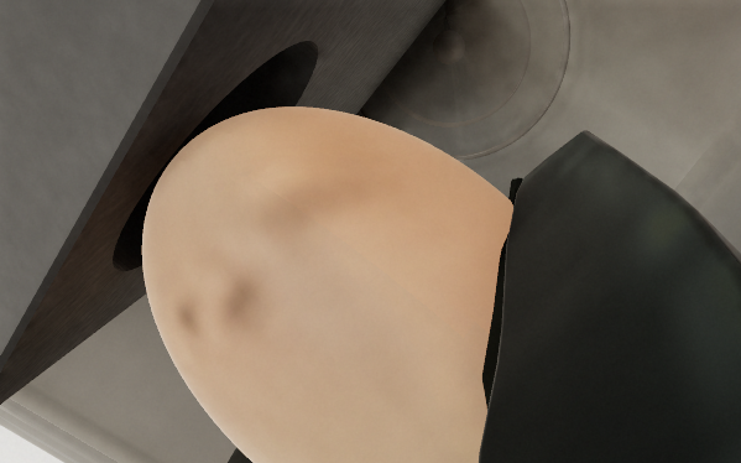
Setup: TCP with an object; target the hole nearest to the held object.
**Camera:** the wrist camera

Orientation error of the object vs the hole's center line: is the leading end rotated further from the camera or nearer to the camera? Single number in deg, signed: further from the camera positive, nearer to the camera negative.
-8
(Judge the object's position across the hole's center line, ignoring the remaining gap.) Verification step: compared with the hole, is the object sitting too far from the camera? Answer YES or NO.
NO
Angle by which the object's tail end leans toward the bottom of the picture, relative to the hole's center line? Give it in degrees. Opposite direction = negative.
0
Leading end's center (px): (178, 154)
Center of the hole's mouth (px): (221, 160)
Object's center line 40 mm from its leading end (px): (475, 408)
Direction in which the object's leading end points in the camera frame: [-0.72, -0.65, -0.23]
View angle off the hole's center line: 78 deg
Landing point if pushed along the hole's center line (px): (169, 146)
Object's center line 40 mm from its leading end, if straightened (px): (494, 423)
